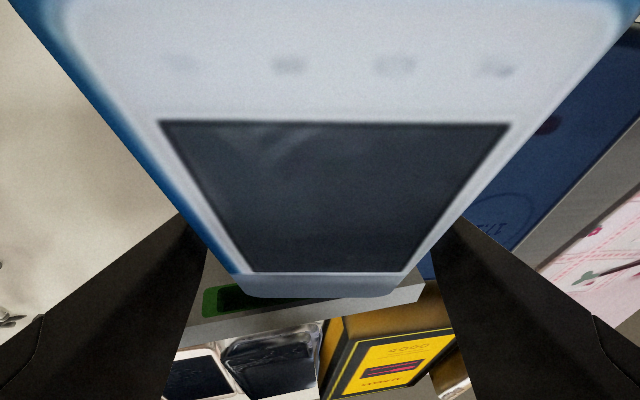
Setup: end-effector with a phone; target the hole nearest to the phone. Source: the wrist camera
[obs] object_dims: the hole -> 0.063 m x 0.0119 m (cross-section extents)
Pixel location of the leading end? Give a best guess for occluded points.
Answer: (318, 286)

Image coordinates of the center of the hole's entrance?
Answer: (289, 287)

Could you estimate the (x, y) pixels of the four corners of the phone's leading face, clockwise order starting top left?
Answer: (259, 274), (375, 274), (378, 298), (257, 298)

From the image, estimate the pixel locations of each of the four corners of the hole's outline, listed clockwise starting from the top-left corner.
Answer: (217, 288), (352, 265), (359, 287), (216, 313)

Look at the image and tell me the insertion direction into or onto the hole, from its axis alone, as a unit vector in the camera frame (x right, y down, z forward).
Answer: [-0.02, 0.73, 0.68]

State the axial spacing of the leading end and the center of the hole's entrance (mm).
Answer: 2 mm

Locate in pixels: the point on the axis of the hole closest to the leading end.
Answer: (288, 285)

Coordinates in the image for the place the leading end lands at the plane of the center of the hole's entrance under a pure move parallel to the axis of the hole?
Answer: (317, 289)

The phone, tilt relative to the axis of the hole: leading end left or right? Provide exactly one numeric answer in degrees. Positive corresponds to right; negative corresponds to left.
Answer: 1

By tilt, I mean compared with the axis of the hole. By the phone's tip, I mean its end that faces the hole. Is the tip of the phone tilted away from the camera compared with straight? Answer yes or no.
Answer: yes

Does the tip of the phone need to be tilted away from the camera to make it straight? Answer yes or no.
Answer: no

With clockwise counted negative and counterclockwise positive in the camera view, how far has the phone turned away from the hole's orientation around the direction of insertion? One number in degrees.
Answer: -11°

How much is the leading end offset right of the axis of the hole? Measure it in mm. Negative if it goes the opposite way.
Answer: 13

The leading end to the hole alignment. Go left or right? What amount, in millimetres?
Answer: left, 13 mm

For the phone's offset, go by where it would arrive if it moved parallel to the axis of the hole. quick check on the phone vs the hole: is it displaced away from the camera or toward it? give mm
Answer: toward the camera, 1 mm

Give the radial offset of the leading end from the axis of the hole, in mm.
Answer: 13 mm
